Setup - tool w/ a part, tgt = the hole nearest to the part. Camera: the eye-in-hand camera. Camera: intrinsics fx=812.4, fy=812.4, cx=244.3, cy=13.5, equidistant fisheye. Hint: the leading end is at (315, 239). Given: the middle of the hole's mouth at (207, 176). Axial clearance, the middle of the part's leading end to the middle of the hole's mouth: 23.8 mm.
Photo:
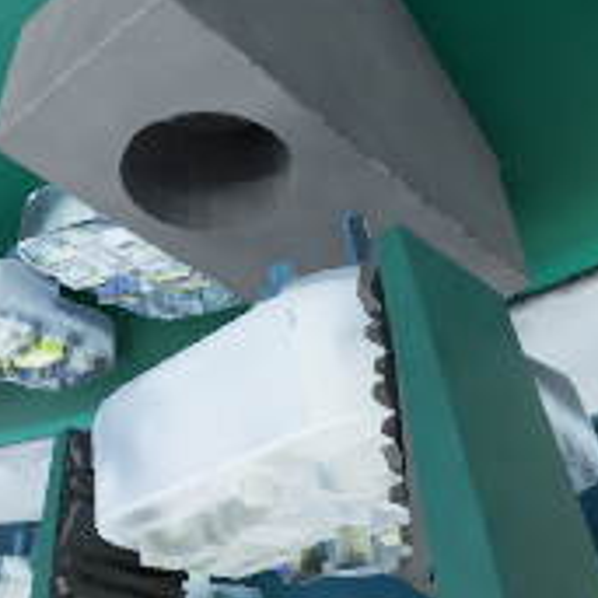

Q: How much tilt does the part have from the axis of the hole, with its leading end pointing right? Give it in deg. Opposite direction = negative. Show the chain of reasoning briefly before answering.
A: Leading end at (315, 239)
50 mm back along its center line: (369, 469)
If it were straight, that would be at (336, 472)
The difference has a component of 34.0 px right
At about 6.09 px/mm, that's 34.0 / 6.09 = 5.6 mm
Its back end leans asin(5.6 / 50) = 6° that way, so its leading end points left
=> -6

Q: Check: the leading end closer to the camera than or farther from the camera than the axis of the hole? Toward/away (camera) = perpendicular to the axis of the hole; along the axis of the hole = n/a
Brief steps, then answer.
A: Leading end at (315, 239), hole at (207, 176)
Gap along the axis ≈ 23.8 mm
Pushed straight in, it lands at (306, 155)
Its miss has a component of 17.6 px closer to the camera
Scale that way ≈ 3.07 px/mm
Offset = 17.6 / 3.07 = 5.7 mm
=> closer

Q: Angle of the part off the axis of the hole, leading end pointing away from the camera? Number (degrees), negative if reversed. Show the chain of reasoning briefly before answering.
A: If it were straight, the part would be seen about 52° from end-on
It's seen about 54° from end-on
Its back end leans 54 - 52 = 2° farther from the camera, so its leading end points closer to the camera
=> -2

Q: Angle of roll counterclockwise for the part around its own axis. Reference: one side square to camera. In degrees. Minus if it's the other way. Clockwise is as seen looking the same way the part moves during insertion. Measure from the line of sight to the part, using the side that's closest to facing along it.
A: +32

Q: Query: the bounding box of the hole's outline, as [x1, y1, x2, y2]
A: [119, 111, 296, 231]

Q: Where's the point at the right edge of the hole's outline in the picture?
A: (297, 173)

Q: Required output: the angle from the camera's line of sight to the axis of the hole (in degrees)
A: 47

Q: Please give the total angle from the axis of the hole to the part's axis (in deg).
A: 6
